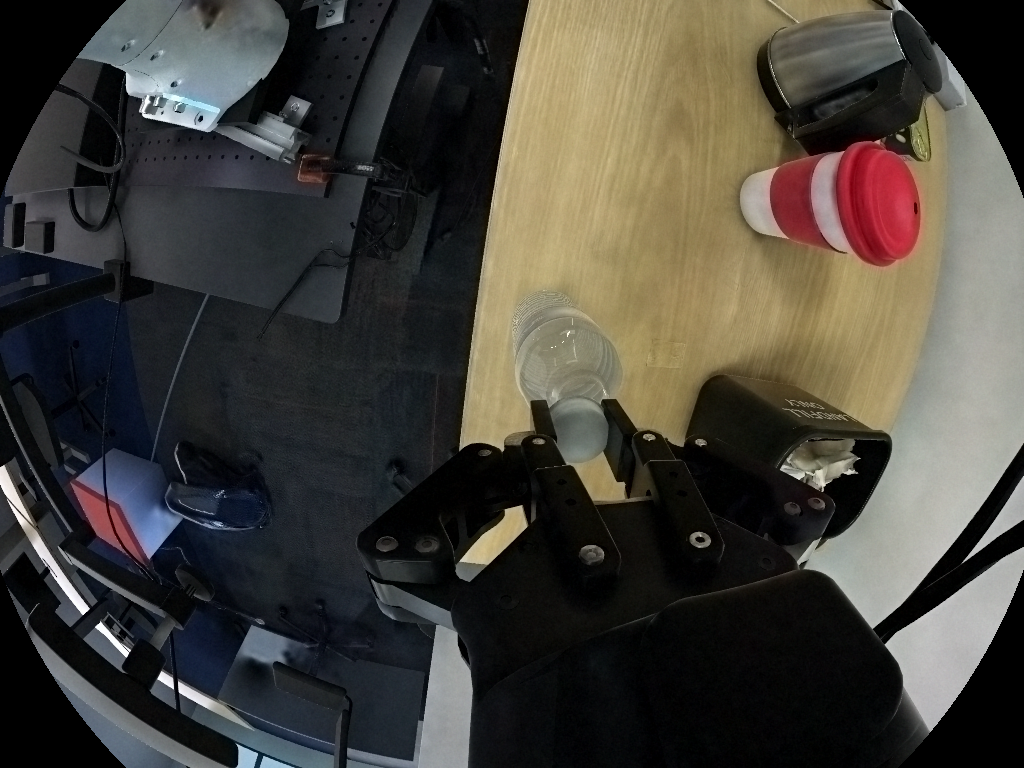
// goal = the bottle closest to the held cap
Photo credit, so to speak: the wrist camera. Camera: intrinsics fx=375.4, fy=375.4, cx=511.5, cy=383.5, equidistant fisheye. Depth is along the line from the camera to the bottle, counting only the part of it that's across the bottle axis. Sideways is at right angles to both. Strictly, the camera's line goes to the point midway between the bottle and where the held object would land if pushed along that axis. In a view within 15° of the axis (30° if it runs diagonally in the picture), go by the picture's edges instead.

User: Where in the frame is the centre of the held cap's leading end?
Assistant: (574, 424)
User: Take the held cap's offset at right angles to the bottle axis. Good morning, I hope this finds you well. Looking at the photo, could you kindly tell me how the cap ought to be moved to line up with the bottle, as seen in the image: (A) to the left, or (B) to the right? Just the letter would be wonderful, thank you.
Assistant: B
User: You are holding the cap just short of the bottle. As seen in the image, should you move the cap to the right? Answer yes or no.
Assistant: Yes
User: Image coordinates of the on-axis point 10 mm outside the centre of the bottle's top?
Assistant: (586, 410)
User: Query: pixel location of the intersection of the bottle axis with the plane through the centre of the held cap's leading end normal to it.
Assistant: (590, 419)
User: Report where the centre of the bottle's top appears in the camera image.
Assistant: (582, 401)
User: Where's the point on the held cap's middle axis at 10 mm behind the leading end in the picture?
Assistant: (578, 435)
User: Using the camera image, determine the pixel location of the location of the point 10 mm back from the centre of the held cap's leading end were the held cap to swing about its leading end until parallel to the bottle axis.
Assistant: (578, 435)
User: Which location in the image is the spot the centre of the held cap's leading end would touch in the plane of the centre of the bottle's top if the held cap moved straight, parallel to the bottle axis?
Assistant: (568, 406)
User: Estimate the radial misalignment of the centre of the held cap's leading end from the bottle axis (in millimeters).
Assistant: 7 mm
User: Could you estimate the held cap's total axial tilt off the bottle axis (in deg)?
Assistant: 0.3°
